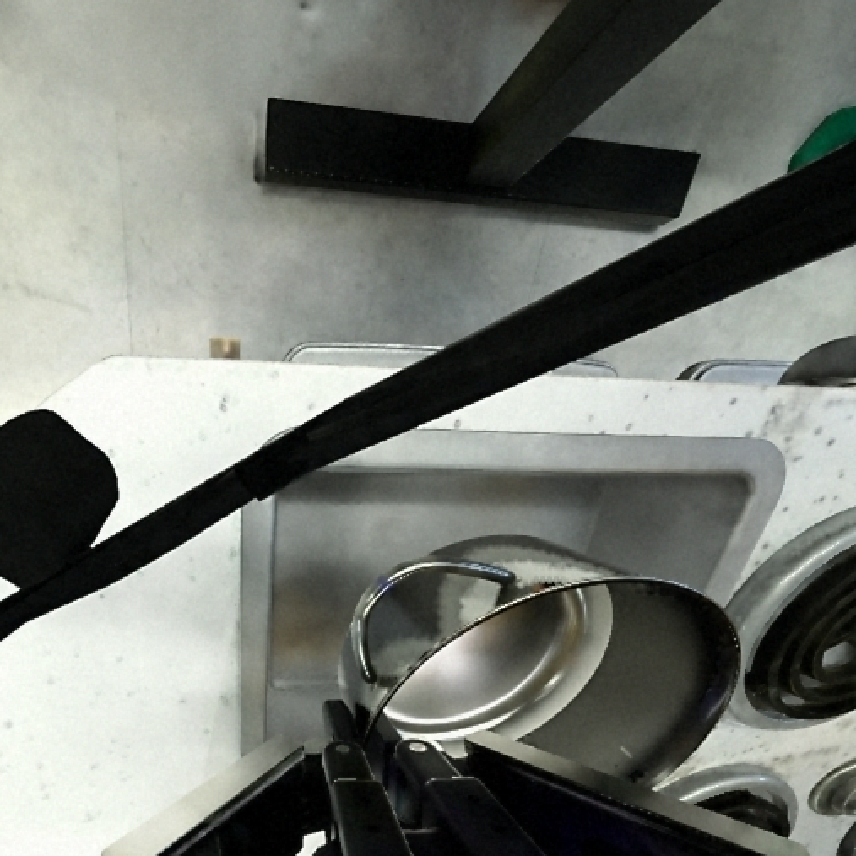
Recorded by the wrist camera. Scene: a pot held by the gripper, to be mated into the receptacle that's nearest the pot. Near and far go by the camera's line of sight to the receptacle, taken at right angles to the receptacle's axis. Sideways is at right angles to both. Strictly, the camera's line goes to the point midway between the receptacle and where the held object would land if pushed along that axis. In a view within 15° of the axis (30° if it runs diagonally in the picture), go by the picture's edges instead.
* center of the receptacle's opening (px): (488, 635)
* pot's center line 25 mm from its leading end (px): (485, 680)
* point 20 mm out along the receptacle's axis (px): (513, 653)
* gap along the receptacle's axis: 12.2 mm
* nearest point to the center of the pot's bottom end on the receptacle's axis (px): (503, 645)
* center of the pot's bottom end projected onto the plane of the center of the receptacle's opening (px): (444, 636)
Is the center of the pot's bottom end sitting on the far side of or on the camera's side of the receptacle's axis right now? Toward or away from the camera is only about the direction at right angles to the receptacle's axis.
camera's side
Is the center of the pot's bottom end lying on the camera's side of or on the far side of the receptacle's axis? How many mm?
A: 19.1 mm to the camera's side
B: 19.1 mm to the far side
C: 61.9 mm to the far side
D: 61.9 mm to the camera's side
A
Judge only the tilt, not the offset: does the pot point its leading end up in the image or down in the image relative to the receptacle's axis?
up
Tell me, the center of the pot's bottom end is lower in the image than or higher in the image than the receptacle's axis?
lower
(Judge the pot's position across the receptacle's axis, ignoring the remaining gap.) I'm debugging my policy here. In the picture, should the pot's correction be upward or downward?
Upward
